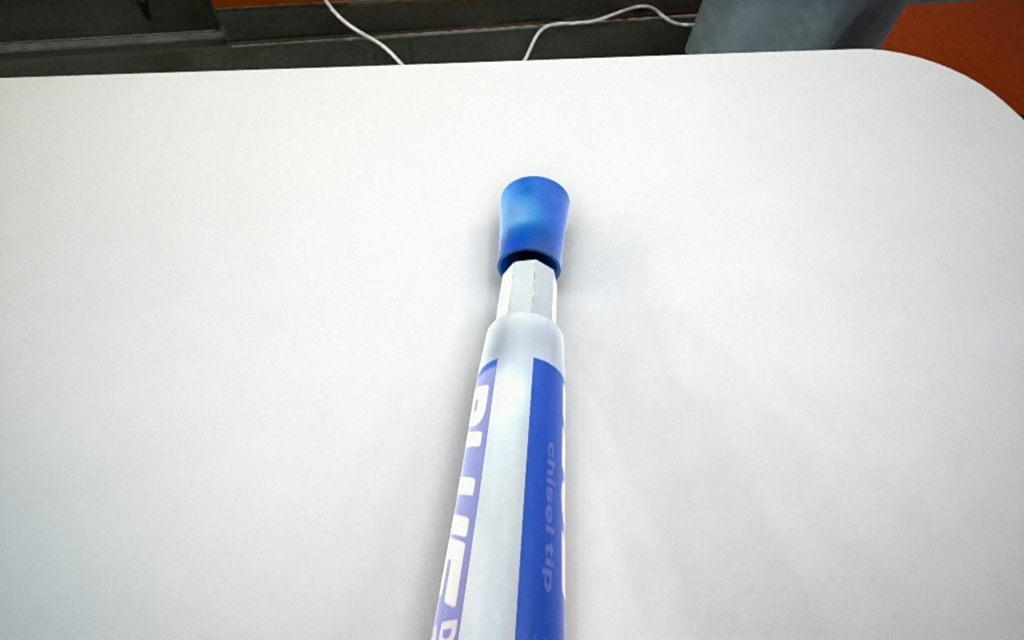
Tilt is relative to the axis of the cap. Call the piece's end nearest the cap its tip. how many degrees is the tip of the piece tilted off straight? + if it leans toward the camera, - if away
-12°

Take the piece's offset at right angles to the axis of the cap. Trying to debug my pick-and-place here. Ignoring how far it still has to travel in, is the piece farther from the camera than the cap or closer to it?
Closer

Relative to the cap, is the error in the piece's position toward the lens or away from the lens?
Toward the lens
